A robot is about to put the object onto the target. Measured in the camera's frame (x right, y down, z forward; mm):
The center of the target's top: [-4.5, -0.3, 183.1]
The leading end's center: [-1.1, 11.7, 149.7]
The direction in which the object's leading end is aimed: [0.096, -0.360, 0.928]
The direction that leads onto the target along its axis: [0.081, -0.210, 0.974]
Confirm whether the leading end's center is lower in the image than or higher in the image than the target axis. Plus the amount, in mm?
lower, 4.7 mm
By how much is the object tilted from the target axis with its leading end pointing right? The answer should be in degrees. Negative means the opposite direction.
+1
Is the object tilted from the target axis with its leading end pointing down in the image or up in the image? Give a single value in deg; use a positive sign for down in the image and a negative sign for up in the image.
-9
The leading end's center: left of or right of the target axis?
right
